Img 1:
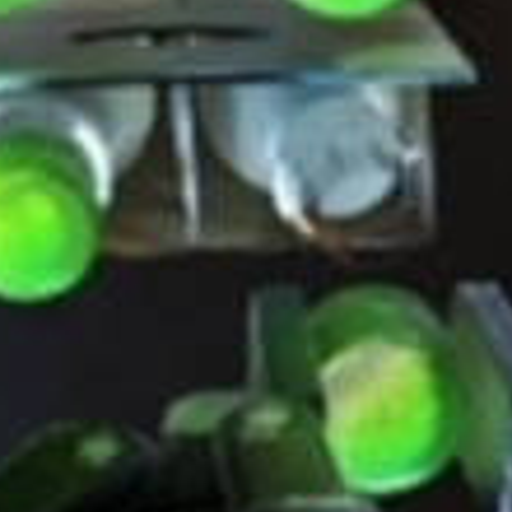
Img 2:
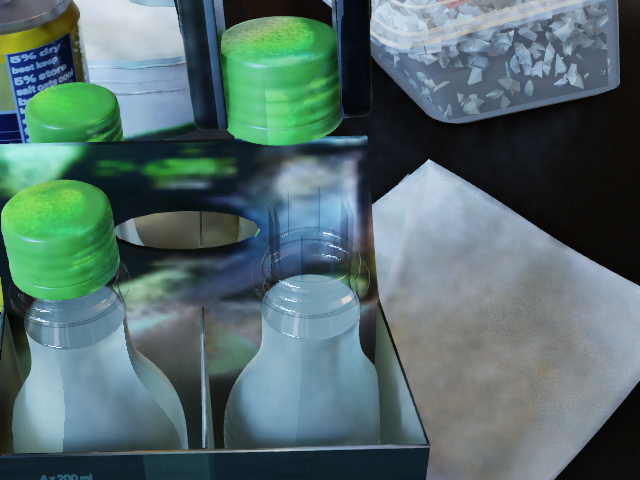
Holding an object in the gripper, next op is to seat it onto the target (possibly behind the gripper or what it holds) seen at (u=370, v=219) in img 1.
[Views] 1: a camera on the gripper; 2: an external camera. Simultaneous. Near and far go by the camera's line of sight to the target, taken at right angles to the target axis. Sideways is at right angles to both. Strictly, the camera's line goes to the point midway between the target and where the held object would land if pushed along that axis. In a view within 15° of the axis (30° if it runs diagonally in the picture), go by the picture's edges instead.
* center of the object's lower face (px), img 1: (366, 363)
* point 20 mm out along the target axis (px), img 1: (395, 269)
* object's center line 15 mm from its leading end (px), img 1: (384, 410)
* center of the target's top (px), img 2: (311, 210)
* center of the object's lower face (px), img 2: (282, 116)
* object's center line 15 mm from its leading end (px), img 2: (279, 49)
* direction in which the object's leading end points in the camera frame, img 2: [0.02, 0.83, 0.56]
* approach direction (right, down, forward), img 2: [-0.01, 0.79, 0.61]
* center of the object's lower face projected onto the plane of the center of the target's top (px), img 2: (284, 236)
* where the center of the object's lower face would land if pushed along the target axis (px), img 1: (330, 272)
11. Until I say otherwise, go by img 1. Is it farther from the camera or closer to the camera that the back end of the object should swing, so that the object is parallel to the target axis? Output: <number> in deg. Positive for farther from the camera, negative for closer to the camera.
4
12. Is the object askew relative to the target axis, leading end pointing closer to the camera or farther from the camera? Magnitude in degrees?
farther, 4 degrees
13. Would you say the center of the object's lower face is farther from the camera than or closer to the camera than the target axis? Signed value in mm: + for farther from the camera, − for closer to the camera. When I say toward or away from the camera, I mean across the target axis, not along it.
6.3
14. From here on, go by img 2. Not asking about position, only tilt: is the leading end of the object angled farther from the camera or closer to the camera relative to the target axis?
closer
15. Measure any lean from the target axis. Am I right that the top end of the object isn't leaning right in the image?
Yes
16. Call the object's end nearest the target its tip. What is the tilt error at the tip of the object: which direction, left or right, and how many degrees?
Right, 2°
